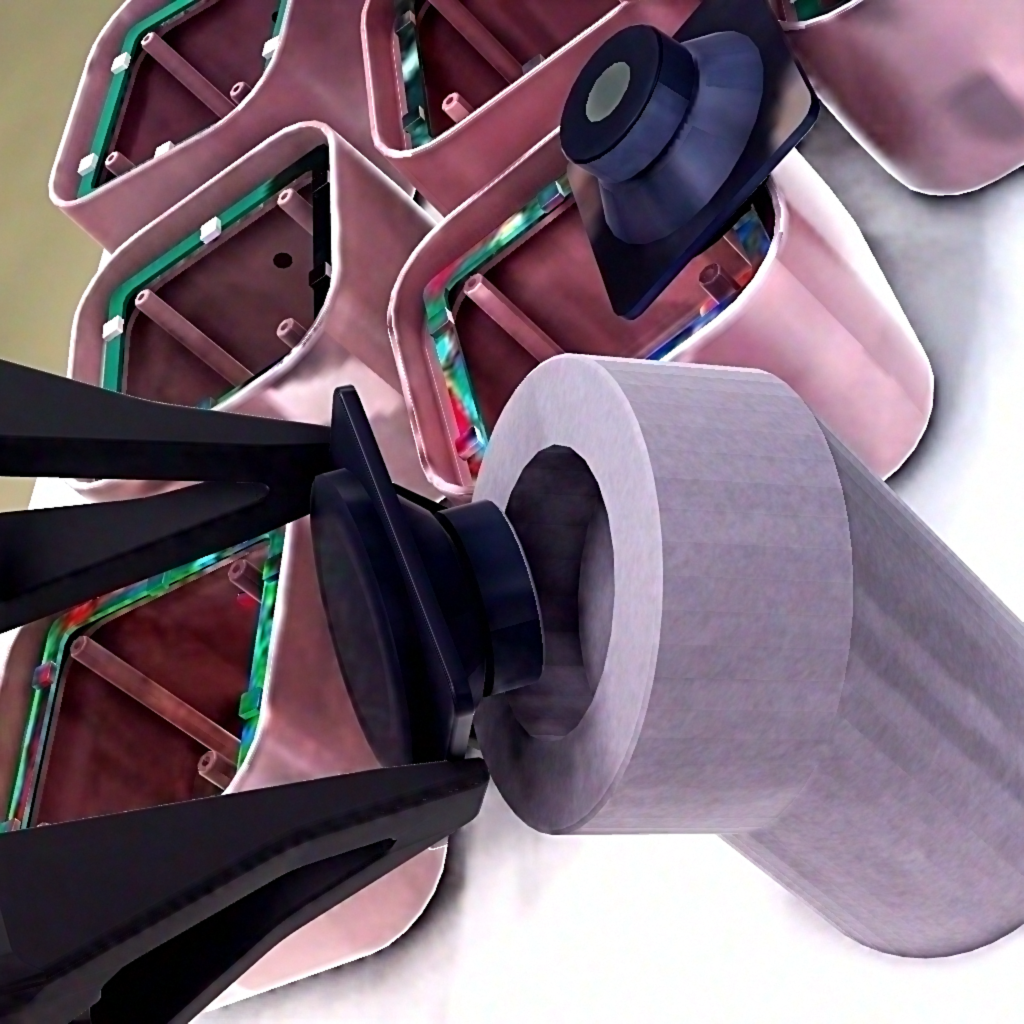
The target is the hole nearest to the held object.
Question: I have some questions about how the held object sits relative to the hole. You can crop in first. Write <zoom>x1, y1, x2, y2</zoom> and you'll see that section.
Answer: <zoom>180, 360, 800, 980</zoom>
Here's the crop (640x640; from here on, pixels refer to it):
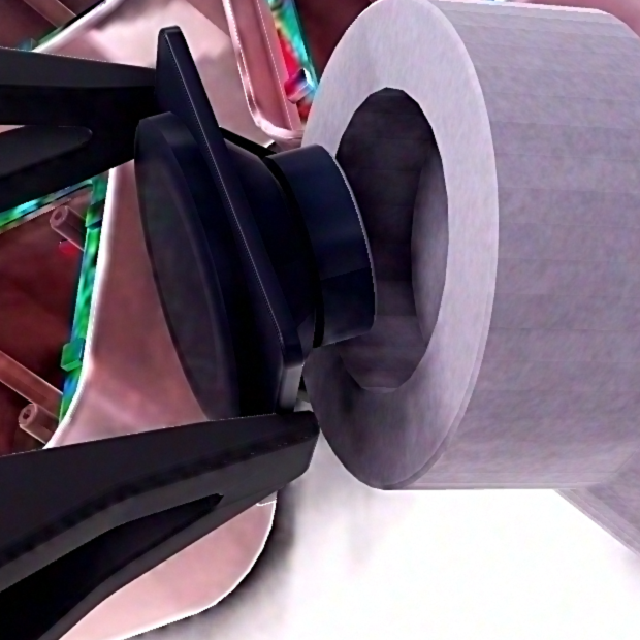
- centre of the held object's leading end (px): (343,237)
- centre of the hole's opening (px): (381,240)
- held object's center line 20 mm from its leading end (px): (209,274)
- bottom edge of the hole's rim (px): (375,394)
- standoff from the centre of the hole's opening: 5.8 mm
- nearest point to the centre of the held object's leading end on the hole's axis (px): (344,238)
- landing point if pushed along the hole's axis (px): (380,239)
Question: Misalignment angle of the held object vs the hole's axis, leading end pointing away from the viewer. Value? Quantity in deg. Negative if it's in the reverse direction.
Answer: -9
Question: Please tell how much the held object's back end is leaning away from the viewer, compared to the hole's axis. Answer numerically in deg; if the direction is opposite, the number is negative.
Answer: 9
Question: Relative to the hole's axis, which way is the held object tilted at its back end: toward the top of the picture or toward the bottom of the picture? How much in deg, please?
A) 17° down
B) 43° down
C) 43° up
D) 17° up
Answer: A
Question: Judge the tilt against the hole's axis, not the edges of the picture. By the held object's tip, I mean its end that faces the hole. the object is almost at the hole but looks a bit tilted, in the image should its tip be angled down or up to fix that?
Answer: its tip should be angled down.
